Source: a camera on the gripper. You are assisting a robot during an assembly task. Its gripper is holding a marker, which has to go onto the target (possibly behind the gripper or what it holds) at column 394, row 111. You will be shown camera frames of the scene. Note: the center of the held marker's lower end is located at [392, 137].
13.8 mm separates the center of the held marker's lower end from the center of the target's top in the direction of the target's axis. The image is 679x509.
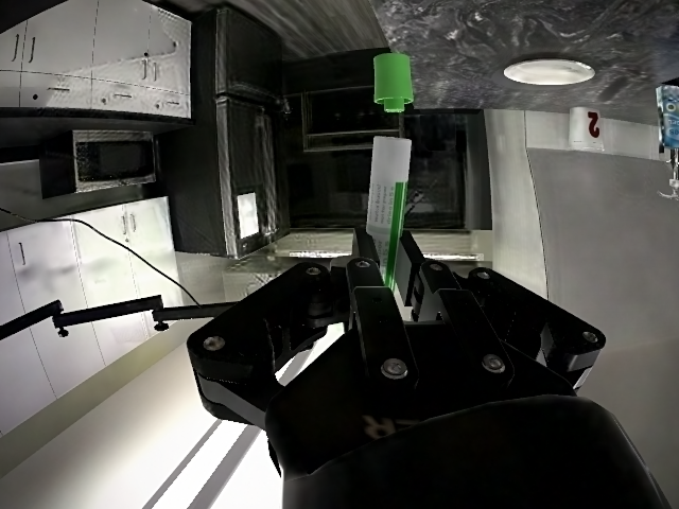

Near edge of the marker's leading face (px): [392, 138]
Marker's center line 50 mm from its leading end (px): [383, 242]
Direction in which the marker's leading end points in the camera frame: [0.06, -0.93, -0.36]
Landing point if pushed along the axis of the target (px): [391, 107]
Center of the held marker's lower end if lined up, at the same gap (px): [395, 139]

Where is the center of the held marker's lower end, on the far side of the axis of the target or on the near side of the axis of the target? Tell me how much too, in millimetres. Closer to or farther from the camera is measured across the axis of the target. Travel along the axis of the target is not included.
Can't tell exactly from this view: probably between 18.0 mm to the near side and 4.0 mm to the near side. I'd look again from closer, or from another side.

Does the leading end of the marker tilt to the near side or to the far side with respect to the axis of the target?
Near side

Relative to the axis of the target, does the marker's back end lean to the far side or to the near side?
Far side

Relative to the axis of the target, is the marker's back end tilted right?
No

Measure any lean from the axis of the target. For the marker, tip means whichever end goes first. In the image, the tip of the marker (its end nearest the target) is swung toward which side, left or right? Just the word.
right
